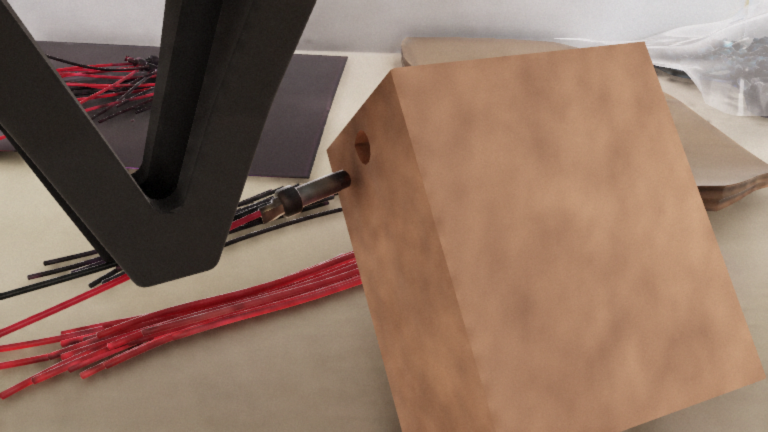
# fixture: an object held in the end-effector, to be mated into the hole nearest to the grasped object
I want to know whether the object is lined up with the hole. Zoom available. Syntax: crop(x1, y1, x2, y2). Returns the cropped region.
crop(220, 110, 390, 280)
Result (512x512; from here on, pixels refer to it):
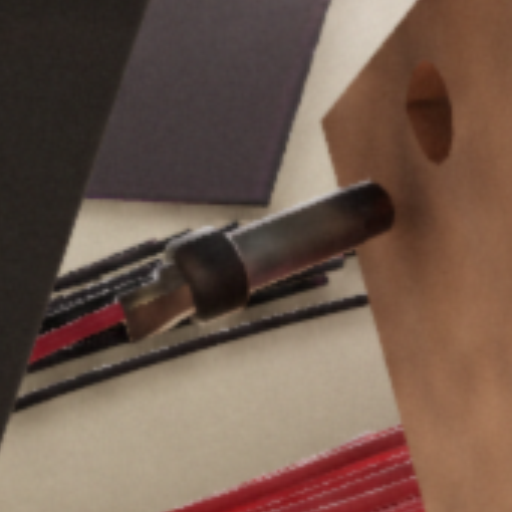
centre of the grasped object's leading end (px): (386, 202)
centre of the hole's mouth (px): (428, 111)
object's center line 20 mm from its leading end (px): (104, 318)
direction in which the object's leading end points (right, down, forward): [0.85, -0.37, 0.37]
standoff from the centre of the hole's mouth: 1.5 mm
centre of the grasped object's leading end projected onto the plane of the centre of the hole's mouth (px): (407, 199)
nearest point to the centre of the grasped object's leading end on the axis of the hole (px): (406, 114)
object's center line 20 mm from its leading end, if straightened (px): (86, 252)
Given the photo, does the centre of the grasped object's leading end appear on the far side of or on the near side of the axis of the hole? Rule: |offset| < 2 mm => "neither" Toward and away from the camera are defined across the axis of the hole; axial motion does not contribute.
far side
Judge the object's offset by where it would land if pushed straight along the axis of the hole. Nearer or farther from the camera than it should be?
farther
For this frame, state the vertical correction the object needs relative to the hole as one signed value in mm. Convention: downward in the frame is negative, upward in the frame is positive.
+5.3 mm
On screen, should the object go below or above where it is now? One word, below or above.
above
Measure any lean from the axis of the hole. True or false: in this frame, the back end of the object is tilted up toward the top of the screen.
False
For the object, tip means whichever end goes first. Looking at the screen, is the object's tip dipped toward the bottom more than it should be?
No
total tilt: 12 deg
